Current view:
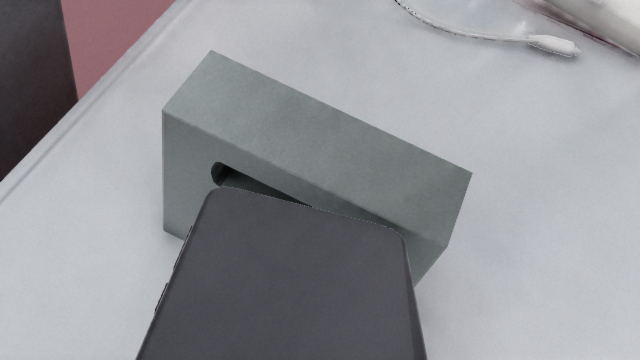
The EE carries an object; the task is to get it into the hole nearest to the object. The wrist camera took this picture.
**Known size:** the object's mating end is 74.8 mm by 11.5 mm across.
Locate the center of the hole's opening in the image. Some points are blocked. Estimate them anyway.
(299, 213)

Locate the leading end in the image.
(305, 216)

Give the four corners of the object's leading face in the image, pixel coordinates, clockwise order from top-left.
(223, 183), (392, 225), (384, 248), (217, 207)

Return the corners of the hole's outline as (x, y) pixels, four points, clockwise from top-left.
(212, 158), (395, 247), (383, 266), (209, 182)

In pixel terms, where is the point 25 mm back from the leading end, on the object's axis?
(302, 252)

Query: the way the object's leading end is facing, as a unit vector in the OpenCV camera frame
[0.02, -0.43, 0.90]

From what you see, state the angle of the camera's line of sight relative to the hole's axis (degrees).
58

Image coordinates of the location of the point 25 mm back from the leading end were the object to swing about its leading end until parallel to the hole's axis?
(276, 270)

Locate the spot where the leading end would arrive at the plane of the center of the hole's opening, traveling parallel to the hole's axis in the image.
(317, 195)

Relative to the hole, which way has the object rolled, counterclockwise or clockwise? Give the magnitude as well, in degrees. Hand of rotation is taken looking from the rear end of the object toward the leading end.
3° counterclockwise

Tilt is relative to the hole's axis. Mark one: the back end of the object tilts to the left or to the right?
right

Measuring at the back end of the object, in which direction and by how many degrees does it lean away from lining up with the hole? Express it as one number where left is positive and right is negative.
-11°

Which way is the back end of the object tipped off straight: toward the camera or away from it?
The back end is tipped toward the camera.

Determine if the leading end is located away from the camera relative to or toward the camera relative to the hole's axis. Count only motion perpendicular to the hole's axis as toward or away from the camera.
Toward

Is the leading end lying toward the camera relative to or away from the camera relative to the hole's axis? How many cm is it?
1.76 cm toward
